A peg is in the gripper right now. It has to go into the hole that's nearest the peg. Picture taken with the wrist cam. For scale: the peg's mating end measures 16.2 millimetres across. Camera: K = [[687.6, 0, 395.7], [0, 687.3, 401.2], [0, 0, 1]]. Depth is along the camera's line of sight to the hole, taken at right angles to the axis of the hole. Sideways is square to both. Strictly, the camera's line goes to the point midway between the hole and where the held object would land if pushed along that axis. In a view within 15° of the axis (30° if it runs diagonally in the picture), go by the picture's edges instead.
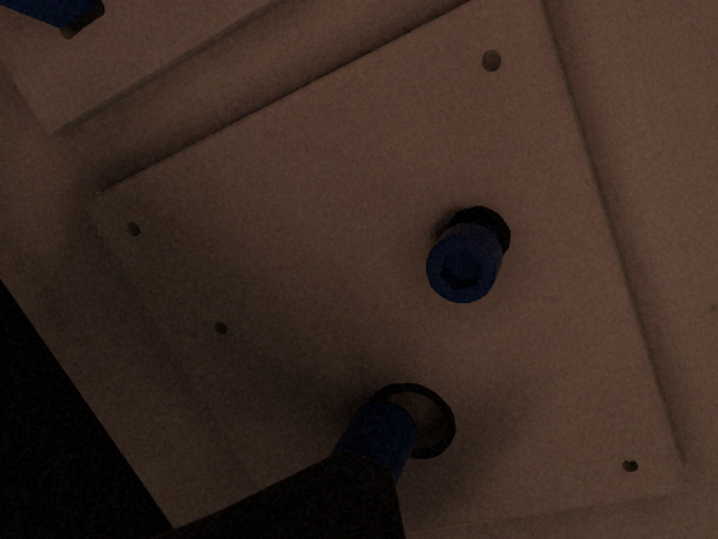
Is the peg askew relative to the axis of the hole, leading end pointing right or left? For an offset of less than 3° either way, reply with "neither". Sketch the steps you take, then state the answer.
Leading end at (385, 428)
10 mm back along its center line: (372, 451)
If it were straight, that would be at (372, 451)
The difference has a component of 0.5 px right
At about 4.4 px/mm, that's 0.5 / 4.4 = 0.1 mm
Its rear end leans asin(0.1 / 10) = 1° that way, so its leading end points left
=> neither
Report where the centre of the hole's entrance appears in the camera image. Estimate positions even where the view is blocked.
(411, 422)
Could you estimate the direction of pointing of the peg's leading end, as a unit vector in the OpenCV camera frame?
[0.27, -0.51, 0.82]
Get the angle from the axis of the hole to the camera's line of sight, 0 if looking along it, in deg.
37
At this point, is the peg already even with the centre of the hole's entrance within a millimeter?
No
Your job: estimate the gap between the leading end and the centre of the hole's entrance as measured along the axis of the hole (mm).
4.9
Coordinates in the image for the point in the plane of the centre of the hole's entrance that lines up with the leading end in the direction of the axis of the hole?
(391, 417)
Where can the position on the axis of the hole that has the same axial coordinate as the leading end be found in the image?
(406, 433)
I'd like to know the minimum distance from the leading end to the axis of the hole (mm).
5.3
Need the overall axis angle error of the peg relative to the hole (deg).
1
